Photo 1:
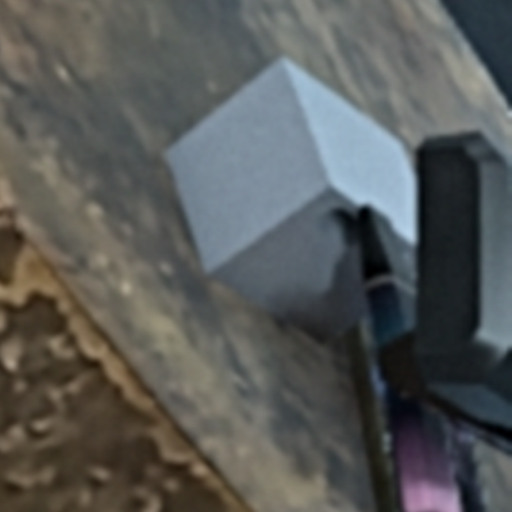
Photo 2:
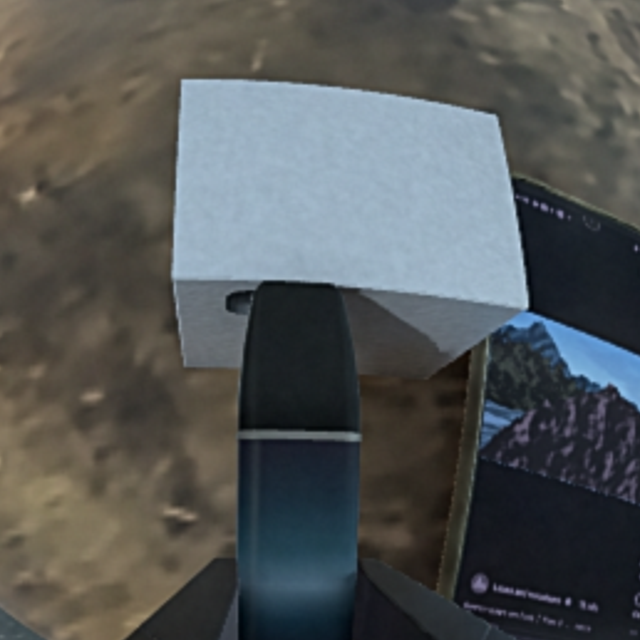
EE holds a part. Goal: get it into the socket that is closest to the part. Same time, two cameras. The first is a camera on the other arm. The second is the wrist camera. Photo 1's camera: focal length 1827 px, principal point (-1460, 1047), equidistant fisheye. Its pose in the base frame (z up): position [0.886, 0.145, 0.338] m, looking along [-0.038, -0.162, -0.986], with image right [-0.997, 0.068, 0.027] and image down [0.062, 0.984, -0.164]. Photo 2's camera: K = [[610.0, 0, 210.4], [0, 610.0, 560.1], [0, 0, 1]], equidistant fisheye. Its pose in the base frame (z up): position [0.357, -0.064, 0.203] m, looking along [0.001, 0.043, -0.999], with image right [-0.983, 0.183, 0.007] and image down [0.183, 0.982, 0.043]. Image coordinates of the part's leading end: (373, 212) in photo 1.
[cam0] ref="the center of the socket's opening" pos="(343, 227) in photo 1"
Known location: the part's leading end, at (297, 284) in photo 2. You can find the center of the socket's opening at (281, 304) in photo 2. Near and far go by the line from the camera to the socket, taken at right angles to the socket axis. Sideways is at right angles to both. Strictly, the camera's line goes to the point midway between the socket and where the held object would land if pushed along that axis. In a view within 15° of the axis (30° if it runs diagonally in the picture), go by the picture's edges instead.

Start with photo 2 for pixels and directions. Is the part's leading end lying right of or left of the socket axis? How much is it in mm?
right, 3.1 mm
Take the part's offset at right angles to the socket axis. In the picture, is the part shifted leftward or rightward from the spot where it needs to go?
It's shifted rightward.
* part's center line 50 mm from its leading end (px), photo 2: (295, 565)
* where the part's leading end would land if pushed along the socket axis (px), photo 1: (372, 210)
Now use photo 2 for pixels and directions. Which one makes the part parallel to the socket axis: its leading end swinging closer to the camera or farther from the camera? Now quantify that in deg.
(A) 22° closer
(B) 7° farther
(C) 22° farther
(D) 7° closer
B
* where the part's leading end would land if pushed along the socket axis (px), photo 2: (297, 280)
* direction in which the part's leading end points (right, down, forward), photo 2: [0.00, -0.99, -0.17]
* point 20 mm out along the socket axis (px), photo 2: (281, 402)
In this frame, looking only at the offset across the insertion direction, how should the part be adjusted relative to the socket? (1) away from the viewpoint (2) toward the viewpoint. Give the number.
1
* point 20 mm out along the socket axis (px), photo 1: (362, 282)
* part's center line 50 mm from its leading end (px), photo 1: (407, 364)
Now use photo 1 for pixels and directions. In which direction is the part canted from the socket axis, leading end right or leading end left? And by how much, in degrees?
right, 6°
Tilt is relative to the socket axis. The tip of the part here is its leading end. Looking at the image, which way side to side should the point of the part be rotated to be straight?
Left
